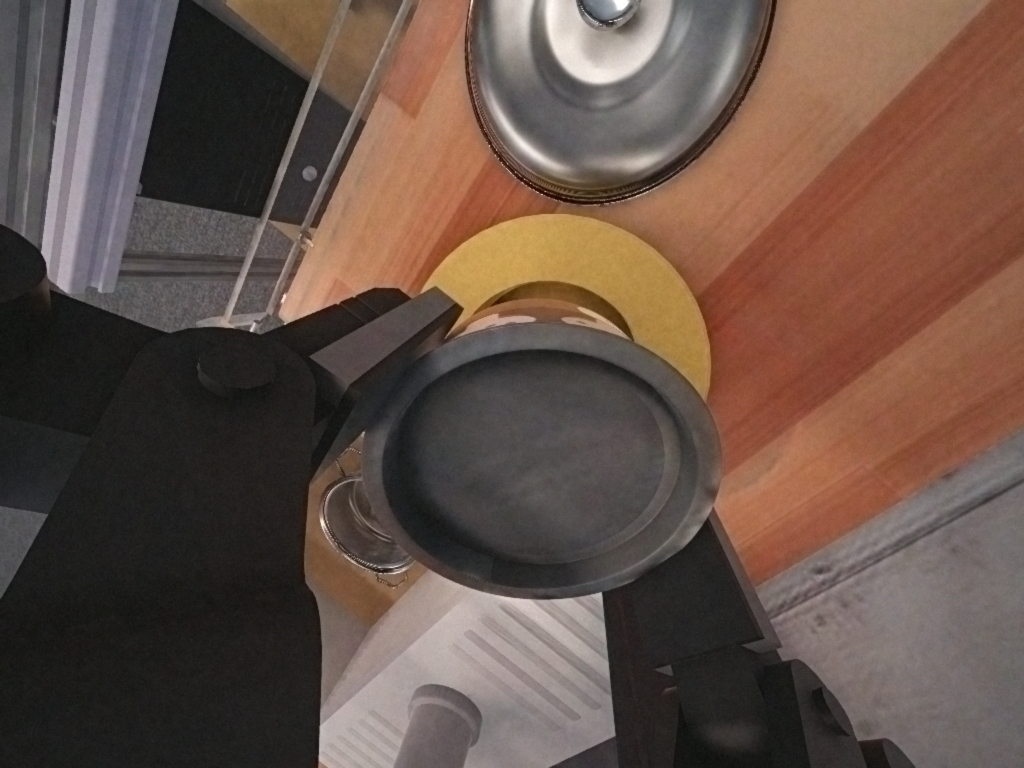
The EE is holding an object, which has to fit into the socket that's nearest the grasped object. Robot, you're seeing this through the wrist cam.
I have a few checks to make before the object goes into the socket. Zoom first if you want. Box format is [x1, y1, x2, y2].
[360, 210, 790, 640]
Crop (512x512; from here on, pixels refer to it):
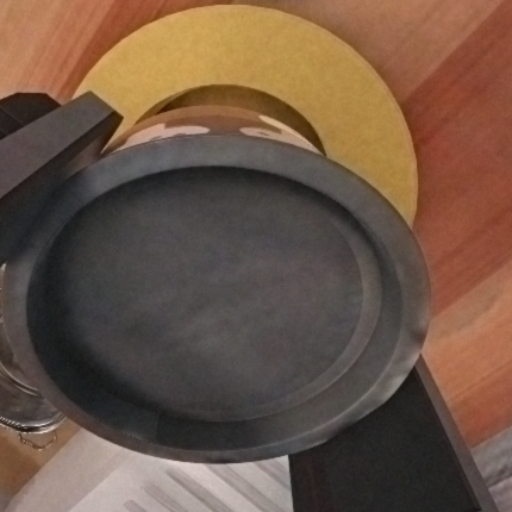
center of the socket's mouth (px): (218,204)
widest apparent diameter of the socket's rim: 232 px
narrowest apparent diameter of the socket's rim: 220 px
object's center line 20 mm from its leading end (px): (209,296)
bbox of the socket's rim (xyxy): [110, 84, 340, 305]
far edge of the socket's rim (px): (181,296)
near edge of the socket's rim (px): (263,91)
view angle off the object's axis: 31°
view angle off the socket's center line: 18°
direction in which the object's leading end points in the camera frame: [0.05, -0.45, 0.89]
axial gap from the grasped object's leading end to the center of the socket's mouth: 24.6 mm
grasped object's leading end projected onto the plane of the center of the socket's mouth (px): (220,207)
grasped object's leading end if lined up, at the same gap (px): (205,235)
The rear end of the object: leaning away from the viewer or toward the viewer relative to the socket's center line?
away
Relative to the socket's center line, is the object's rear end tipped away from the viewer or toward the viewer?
away
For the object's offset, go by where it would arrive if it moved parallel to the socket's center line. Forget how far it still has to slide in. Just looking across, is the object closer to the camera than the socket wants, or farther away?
farther away
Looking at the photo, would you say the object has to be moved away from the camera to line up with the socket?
No
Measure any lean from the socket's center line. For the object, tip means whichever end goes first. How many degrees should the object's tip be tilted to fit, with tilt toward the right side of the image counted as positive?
12°
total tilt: 13°
